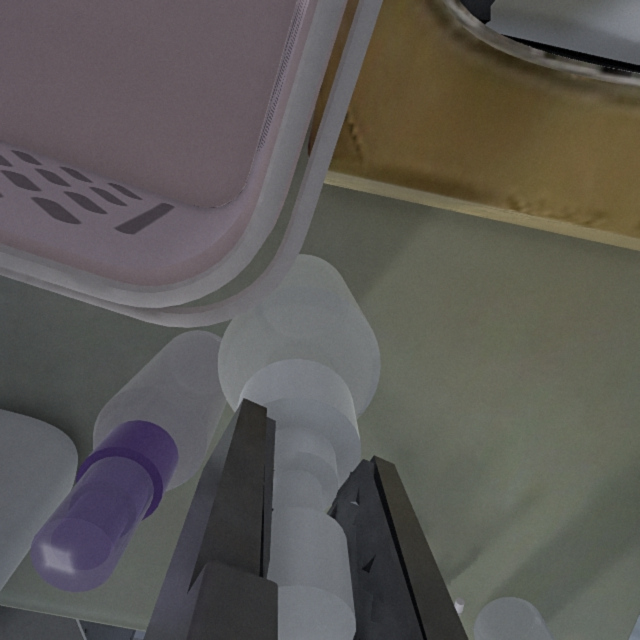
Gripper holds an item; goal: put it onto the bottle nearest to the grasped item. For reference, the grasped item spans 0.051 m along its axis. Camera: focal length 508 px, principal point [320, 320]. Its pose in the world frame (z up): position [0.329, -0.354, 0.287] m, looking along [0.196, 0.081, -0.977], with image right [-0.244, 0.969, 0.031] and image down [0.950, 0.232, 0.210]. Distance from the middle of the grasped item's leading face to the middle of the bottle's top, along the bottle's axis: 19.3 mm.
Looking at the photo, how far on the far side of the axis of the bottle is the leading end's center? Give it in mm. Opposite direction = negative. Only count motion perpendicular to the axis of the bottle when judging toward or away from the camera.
-0.5

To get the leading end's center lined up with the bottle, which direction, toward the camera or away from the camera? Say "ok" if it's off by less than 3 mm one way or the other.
ok

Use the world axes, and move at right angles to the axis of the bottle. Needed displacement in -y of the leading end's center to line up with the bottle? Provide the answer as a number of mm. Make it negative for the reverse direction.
-0.6

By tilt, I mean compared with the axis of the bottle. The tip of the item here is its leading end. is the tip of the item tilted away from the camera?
no

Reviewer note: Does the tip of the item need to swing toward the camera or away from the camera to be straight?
The tip needs to swing 12° away from the camera.

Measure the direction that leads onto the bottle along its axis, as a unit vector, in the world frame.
[0.00, 0.00, -1.00]

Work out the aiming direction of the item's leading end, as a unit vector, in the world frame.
[-0.21, -0.04, -0.98]
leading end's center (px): [296, 408]
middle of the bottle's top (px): [299, 381]
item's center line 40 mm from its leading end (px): [288, 566]
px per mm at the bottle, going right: 3.9
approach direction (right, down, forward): [-0.03, -0.21, 0.98]
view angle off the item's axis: 34°
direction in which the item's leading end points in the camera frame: [-0.01, -0.41, 0.91]
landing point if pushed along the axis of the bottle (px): [297, 379]
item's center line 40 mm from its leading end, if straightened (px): [291, 517]
